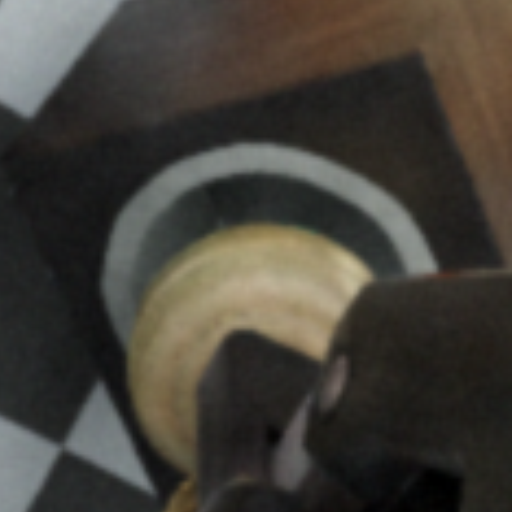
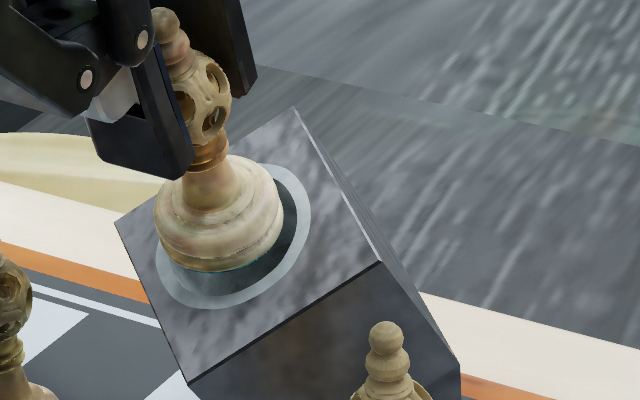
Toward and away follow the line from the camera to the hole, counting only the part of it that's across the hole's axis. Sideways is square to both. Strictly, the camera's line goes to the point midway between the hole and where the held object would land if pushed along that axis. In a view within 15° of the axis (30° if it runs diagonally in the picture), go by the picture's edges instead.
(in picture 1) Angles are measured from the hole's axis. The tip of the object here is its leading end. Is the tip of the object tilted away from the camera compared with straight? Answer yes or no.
yes
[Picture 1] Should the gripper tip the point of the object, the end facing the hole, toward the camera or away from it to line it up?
Toward the camera
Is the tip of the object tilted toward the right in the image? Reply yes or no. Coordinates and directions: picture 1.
no
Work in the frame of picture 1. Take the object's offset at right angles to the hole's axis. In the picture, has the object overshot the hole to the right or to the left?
It has overshot to the right.
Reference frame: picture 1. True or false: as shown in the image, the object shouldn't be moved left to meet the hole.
False
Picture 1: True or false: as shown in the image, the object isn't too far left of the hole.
True
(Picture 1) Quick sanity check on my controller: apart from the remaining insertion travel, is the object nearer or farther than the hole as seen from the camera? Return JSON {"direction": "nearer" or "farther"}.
{"direction": "farther"}
